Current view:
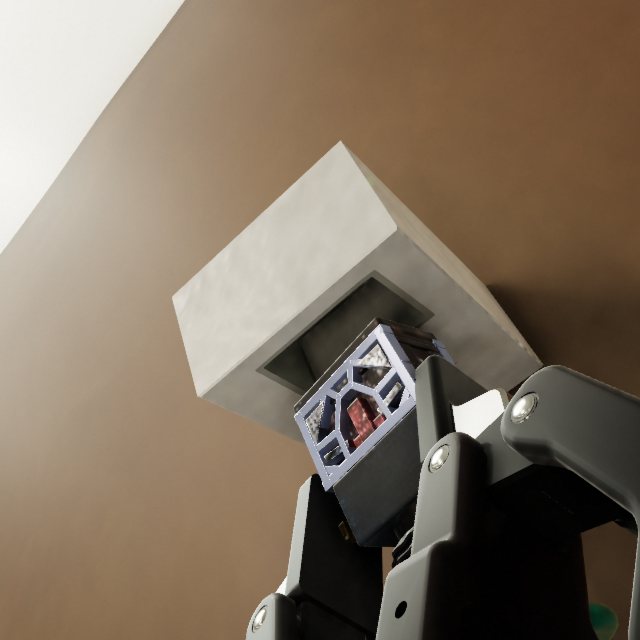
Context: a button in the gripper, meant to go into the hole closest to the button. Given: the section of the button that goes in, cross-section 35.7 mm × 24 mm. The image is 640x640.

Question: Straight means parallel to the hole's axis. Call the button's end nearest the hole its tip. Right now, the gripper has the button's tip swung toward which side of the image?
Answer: Left

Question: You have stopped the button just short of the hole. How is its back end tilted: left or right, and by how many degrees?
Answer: Right, 3°

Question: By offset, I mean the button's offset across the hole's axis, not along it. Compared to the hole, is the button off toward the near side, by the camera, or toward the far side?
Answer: Toward the far side, 8 mm.

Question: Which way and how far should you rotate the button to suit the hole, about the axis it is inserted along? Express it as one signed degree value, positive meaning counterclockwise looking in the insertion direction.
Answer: -11°

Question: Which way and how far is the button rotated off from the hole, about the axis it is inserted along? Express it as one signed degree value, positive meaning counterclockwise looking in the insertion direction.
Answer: +11°

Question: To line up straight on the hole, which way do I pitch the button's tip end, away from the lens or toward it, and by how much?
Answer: Away from the lens, 4°
